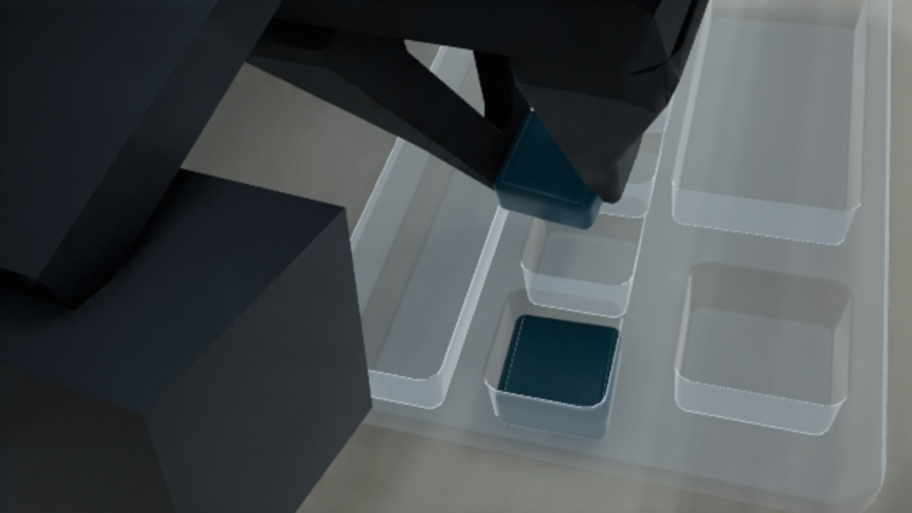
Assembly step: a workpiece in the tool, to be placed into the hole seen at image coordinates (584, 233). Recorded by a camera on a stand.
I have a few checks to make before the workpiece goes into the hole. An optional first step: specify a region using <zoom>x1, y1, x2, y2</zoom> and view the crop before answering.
<zoom>400, 50, 660, 310</zoom>
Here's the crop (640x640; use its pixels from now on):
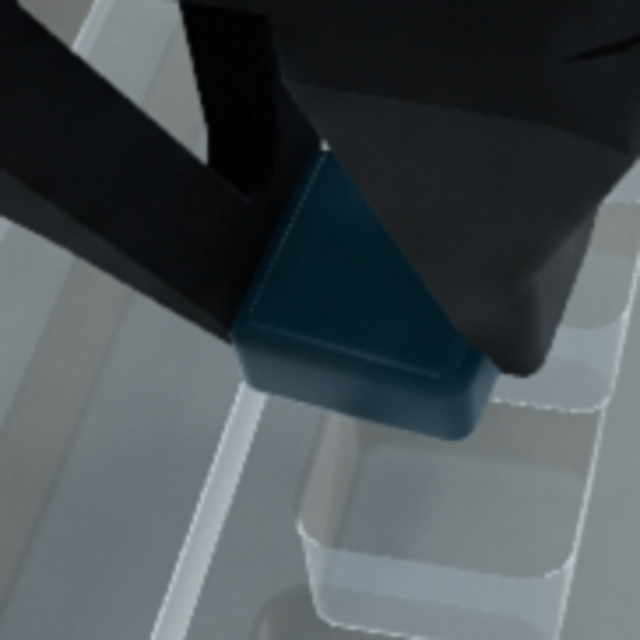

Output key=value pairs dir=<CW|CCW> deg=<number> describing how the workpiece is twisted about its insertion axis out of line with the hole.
dir=CW deg=8.8

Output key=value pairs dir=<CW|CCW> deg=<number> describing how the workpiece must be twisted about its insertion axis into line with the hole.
dir=CCW deg=8.8

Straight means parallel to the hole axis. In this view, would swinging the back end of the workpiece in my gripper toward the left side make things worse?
Yes

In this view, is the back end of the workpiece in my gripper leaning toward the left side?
Yes

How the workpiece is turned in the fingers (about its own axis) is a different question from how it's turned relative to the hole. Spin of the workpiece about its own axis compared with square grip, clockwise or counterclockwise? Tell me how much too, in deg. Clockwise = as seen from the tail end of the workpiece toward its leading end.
Clockwise, 1.5 degrees

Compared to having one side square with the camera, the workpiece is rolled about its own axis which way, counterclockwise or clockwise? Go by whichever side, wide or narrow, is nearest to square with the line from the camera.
Clockwise

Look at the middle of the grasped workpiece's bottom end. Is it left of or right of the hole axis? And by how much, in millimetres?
Left, 4.6 mm

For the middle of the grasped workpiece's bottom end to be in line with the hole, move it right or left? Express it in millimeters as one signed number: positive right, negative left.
4.6

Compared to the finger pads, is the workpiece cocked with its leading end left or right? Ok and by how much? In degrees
Left, 1.9 degrees

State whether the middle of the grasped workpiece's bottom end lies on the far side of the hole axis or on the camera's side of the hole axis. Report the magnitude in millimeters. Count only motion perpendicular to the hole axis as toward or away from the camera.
Far side, 10.8 mm

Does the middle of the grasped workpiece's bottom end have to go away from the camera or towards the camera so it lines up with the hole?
Towards

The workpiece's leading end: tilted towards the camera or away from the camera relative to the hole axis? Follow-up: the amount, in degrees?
Away, 10.3 degrees

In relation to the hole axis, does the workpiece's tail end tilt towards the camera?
Yes

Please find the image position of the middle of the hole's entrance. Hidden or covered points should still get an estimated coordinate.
[454, 451]

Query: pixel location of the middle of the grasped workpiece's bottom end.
[395, 327]

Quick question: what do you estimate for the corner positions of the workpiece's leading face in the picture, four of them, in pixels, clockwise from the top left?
[326, 207], [552, 259], [469, 457], [237, 395]

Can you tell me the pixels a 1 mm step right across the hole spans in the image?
12.5

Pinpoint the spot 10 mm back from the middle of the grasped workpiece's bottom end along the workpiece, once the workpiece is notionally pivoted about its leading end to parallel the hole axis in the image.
[393, 239]

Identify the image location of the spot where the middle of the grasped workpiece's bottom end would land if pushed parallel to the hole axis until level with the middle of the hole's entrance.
[396, 357]
